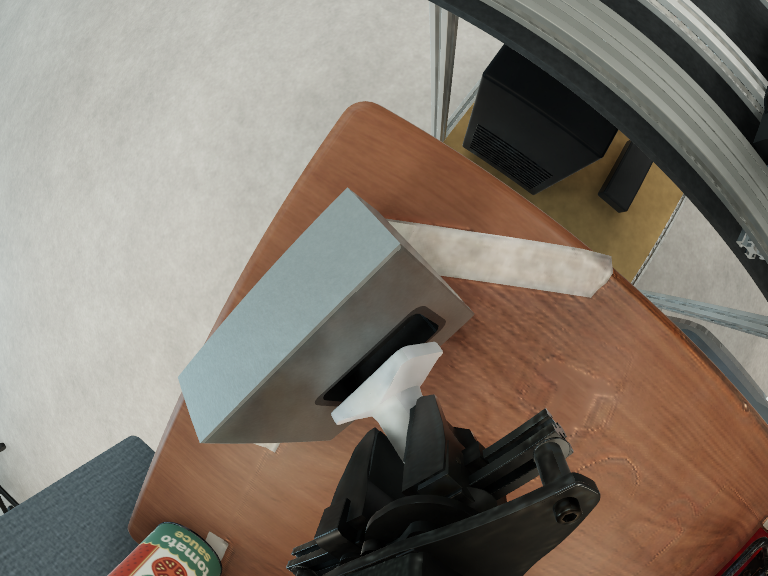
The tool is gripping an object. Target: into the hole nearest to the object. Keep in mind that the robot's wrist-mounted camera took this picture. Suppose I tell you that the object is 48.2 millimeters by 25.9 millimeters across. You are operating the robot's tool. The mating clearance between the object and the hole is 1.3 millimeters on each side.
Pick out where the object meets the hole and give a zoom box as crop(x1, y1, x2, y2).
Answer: crop(260, 300, 460, 500)
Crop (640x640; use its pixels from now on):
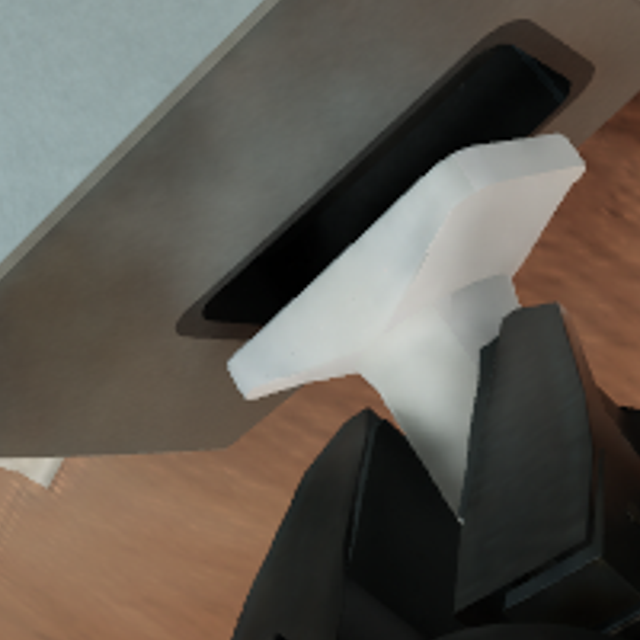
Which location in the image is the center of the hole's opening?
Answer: [392, 201]
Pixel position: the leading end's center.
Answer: [390, 254]
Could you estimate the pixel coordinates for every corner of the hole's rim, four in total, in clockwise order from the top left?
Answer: [187, 319], [497, 34], [581, 87], [309, 328]
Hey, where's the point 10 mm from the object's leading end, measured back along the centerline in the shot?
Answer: [433, 322]
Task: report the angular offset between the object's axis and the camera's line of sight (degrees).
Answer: 75
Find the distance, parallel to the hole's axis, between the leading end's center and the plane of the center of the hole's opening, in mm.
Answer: 5.6 mm
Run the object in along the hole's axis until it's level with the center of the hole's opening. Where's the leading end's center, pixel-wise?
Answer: [366, 220]
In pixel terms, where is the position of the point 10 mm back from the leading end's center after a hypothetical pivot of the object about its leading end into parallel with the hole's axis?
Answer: [435, 318]
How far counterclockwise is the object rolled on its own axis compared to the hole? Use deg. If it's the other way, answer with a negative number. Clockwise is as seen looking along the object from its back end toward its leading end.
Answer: 17
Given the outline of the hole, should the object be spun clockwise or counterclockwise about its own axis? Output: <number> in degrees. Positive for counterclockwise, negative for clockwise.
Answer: -17
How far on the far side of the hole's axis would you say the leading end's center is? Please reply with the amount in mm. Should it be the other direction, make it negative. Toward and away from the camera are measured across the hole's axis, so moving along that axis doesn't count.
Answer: 0.4
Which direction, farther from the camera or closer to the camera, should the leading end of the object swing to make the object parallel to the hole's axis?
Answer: farther
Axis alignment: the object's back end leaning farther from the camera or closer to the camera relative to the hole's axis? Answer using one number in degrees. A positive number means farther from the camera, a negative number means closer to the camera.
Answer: 6
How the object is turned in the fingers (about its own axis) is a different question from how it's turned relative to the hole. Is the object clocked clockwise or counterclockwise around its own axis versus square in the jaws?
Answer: counterclockwise
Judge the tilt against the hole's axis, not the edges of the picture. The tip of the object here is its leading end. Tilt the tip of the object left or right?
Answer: Left
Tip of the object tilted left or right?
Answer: Right
